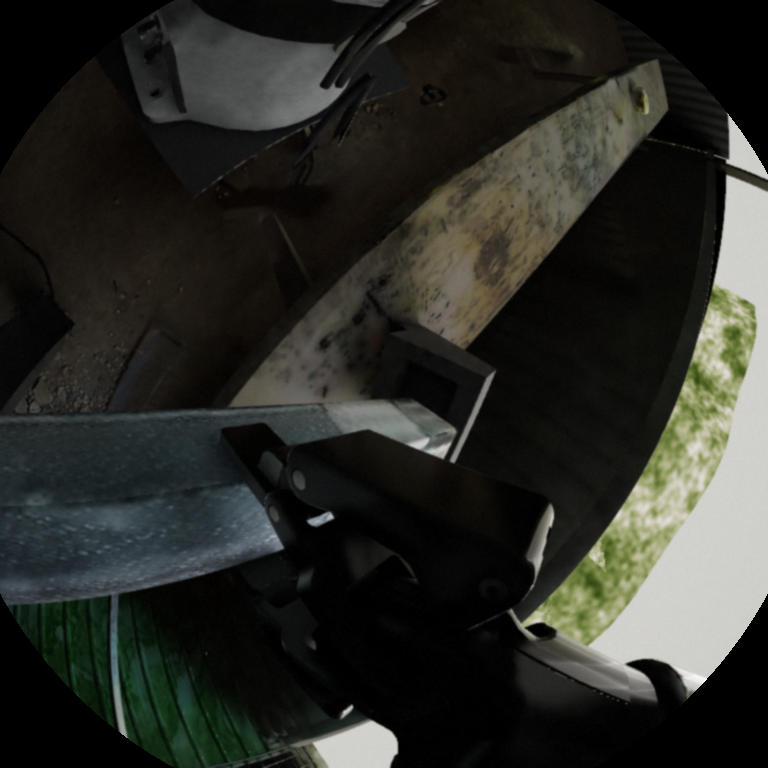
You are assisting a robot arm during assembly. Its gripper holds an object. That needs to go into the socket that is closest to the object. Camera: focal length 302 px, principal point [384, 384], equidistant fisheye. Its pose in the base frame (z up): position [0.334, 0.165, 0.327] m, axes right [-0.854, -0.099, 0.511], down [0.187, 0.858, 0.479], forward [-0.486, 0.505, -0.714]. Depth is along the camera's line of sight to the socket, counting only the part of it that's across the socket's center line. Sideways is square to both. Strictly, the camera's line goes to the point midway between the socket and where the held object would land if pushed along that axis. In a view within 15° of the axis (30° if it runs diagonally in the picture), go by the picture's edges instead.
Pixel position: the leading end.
[418, 441]

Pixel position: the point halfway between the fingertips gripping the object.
[231, 480]

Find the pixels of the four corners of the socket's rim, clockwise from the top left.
[402, 357], [458, 383], [435, 442], [385, 413]

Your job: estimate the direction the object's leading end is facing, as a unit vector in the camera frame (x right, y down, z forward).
[0.64, 0.00, 0.77]

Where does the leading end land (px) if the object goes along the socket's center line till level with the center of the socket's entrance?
[431, 431]

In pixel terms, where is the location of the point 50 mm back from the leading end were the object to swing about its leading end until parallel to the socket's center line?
[383, 470]

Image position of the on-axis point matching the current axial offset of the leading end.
[406, 408]

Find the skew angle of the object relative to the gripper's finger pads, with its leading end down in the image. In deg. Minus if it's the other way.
0

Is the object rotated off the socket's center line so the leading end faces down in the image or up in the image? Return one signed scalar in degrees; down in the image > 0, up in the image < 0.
14

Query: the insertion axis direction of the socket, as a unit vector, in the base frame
[-0.90, 0.16, -0.40]

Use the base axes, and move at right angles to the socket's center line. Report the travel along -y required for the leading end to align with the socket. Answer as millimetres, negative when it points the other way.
21.8

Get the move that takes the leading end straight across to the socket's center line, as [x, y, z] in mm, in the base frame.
[3.9, -21.8, -17.4]

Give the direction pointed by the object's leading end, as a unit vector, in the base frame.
[-0.92, 0.32, -0.22]
